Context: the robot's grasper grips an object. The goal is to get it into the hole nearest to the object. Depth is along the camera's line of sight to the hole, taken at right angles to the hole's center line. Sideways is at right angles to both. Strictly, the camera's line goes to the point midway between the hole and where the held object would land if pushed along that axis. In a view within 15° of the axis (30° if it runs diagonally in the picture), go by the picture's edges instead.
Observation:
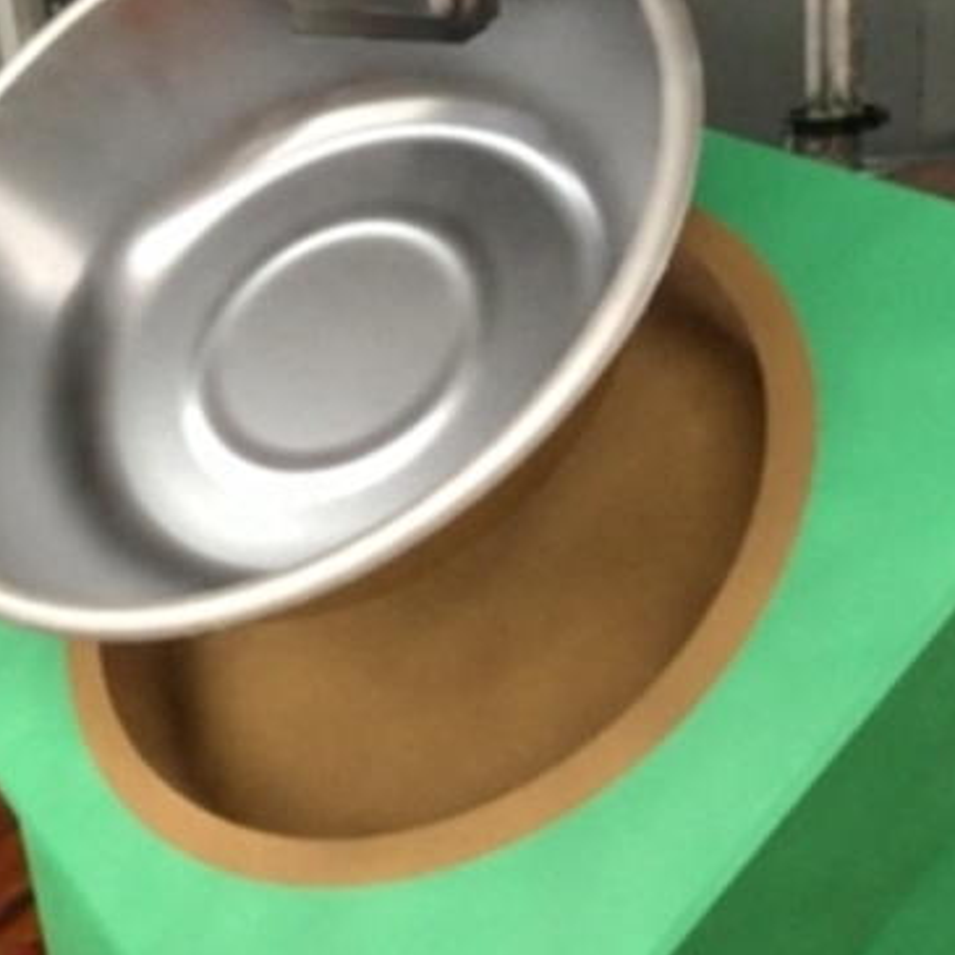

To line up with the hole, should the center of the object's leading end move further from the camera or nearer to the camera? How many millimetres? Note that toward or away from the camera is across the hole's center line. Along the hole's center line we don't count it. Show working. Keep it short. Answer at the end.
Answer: Leading end at (336, 345), hole at (395, 485)
Gap along the axis ≈ 9.1 mm
Pushed straight in, it lands at (382, 401)
Its miss has a component of 73.2 px further from the camera
Scale that way ≈ 7.32 px/mm
Offset = 73.2 / 7.32 = 10.0 mm
So: 10.0 mm nearer
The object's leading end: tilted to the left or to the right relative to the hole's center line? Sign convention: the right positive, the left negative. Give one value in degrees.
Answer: -1
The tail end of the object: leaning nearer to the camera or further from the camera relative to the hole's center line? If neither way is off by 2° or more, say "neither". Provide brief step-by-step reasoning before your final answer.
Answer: Leading end at (336, 345)
20 mm back along its center line: (233, 212)
If it were straight, that would be at (218, 200)
The difference has a component of 17.0 px nearer to the camera
At about 6.6 px/mm, that's 17.0 / 6.6 = 2.6 mm
Its tail end leans asin(2.6 / 20) = 7° that way, so its leading end points further from the camera
So: nearer
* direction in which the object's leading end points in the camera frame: [0.43, 0.48, 0.77]
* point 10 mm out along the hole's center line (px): (343, 424)
